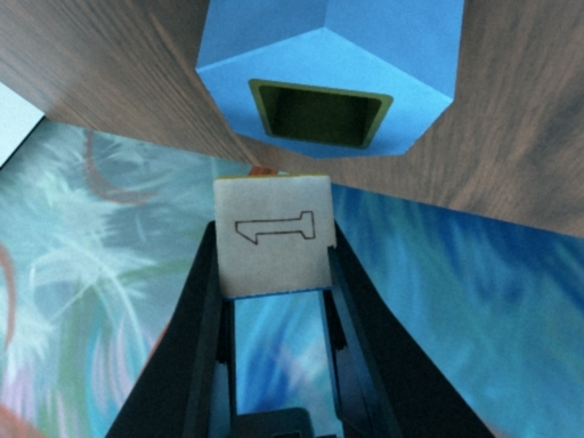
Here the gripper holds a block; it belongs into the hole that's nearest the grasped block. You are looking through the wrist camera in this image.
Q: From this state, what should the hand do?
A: Tilt the block's back end 14° left, pivoting on its leading end. Twist it 14° counterclockwise, as seen from its back end. Move the block 11.5 mm right and 5.2 mm toward the camera. Then slide it straight in.
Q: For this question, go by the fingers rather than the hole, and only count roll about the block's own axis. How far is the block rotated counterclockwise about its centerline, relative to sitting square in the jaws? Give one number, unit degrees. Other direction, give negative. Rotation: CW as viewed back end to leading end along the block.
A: -7
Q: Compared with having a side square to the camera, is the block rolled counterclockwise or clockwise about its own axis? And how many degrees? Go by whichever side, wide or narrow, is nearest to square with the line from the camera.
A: clockwise, 7°
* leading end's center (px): [267, 186]
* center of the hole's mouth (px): [317, 120]
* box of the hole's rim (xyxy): [257, 84, 384, 146]
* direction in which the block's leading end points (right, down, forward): [-0.08, -0.99, 0.09]
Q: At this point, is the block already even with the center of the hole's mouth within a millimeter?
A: no
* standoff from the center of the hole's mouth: 21.0 mm
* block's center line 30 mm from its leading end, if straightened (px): [250, 285]
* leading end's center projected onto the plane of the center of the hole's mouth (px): [279, 121]
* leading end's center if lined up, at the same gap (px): [306, 189]
